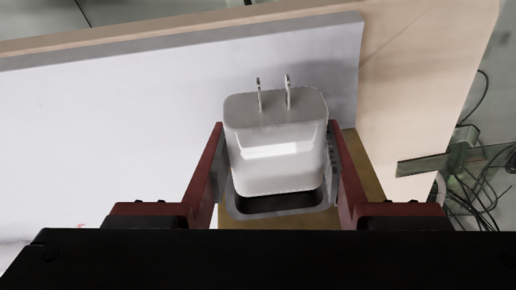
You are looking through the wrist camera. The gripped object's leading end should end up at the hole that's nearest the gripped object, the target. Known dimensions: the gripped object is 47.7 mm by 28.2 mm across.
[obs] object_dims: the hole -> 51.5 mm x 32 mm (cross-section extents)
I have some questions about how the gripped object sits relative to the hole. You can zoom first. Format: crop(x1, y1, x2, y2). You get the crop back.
crop(110, 30, 370, 290)
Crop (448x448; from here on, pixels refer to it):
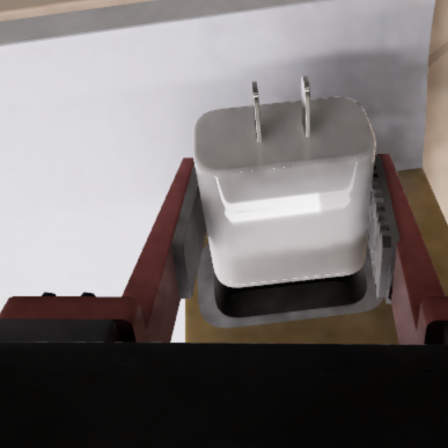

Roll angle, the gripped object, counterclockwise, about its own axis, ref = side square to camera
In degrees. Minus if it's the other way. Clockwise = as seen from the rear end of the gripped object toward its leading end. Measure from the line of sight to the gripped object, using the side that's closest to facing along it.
5

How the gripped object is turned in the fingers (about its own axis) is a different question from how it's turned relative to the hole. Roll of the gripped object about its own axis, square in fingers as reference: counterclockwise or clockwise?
Counterclockwise

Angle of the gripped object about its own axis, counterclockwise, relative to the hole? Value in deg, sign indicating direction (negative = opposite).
0

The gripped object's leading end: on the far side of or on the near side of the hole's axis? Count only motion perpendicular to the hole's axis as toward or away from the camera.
Near side

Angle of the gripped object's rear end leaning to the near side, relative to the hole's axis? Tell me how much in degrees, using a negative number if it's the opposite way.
0
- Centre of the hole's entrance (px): (288, 272)
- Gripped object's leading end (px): (287, 251)
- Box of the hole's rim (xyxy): [213, 233, 366, 317]
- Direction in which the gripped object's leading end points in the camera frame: [0.07, 0.72, 0.69]
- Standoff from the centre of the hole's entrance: 15.5 mm
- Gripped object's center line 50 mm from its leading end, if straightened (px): (279, 127)
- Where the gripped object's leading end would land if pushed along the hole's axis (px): (289, 281)
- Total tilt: 1 deg
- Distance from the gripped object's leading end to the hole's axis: 3.5 mm
